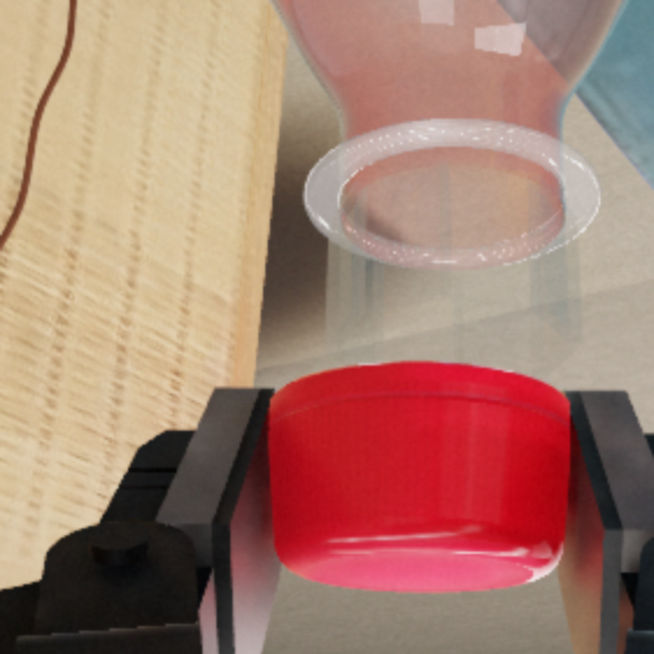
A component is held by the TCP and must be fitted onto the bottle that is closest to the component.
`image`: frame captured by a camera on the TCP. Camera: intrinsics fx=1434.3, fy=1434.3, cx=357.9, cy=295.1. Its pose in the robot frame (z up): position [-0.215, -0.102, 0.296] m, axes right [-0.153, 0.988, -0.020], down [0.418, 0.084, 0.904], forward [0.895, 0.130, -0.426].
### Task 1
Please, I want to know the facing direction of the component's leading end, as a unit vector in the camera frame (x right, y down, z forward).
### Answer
[0.02, -0.94, 0.35]
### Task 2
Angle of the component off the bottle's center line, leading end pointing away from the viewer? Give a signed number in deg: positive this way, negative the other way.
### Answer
-4.9
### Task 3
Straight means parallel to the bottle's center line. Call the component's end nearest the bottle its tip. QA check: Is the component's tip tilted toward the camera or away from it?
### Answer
The tip is tilted 4.9° toward the camera.
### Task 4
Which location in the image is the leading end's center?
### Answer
[419, 405]
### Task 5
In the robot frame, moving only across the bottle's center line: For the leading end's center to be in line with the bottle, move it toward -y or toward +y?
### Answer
+y
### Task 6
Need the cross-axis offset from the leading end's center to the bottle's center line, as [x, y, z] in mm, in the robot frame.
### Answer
[-7.5, 2.1, 0.0]
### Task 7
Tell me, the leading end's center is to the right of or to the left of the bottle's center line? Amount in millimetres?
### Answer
4 mm left
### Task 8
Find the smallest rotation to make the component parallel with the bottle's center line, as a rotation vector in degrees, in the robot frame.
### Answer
[1, -5, 0]
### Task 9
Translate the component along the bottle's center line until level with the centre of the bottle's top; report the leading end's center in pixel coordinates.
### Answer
[419, 372]
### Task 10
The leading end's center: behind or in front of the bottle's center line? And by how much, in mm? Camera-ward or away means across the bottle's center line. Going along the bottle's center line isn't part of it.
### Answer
7 mm behind
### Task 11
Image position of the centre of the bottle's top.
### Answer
[452, 347]
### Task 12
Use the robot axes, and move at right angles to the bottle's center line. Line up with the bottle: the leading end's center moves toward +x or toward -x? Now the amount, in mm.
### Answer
7 mm -x
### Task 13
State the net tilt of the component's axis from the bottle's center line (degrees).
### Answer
4.9
